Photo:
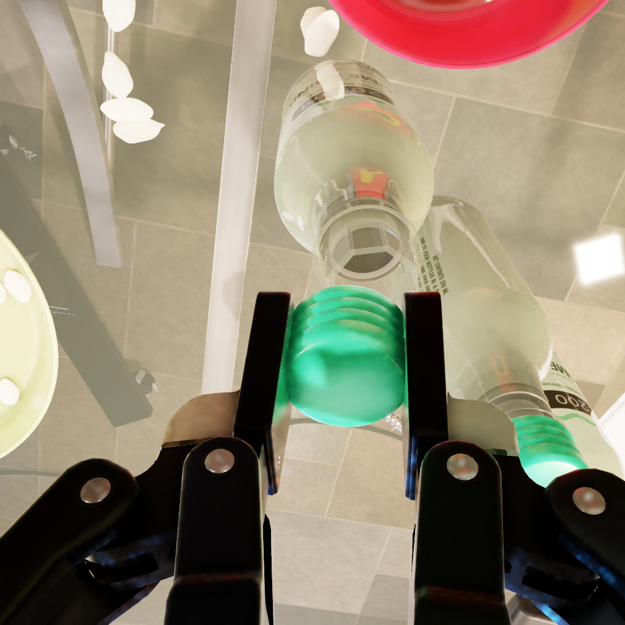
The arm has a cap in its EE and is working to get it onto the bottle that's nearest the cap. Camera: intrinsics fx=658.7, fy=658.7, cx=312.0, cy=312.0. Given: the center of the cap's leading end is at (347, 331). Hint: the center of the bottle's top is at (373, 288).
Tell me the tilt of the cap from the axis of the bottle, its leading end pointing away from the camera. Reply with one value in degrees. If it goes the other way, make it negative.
-8
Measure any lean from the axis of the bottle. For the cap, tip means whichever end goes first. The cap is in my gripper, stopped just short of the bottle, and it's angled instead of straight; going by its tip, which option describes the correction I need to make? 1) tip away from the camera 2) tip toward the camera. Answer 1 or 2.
1
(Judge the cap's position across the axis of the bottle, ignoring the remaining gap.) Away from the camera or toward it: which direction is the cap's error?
Away from the camera.
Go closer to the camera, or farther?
Closer.
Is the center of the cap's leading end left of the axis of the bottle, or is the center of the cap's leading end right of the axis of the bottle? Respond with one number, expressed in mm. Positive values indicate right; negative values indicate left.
-6.7
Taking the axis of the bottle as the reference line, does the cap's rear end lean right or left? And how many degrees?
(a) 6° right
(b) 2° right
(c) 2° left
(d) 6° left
d
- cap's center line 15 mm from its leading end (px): (345, 379)
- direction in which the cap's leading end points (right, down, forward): [0.07, -0.61, 0.79]
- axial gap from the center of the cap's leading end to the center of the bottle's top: 2.7 mm
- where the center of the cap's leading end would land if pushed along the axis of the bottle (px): (347, 325)
